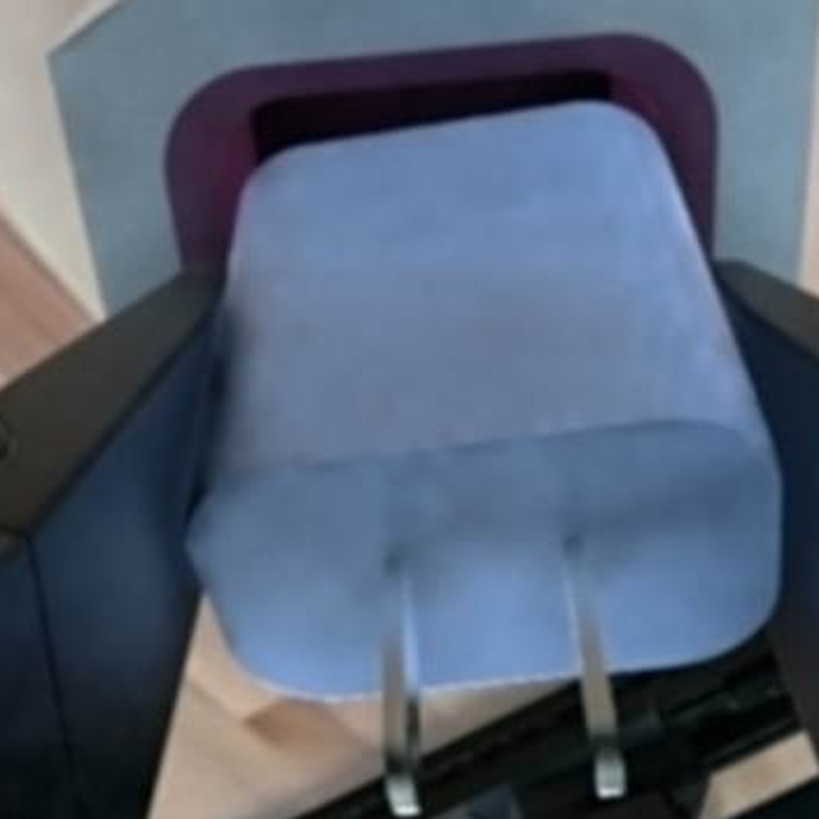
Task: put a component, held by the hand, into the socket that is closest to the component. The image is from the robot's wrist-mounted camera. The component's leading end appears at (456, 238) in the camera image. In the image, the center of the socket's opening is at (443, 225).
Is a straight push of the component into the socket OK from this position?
No. Tilt the component's back end 9° to the near side, pivoting on its leading end. Twist it 5° clockwise, as seen from its back end. Then push it straight in.
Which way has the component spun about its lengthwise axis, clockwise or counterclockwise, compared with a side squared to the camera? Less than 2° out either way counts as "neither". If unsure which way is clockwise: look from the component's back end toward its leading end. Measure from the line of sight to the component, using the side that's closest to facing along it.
Counterclockwise
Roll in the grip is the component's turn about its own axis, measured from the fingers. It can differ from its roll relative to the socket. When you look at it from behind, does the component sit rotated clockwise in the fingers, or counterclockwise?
counterclockwise
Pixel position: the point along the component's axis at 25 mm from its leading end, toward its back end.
(471, 407)
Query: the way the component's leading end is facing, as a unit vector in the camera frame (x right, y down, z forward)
[0.01, -0.60, 0.80]
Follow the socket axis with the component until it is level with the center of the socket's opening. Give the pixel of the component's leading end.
(454, 222)
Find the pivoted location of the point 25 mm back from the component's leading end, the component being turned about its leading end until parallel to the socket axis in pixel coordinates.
(475, 369)
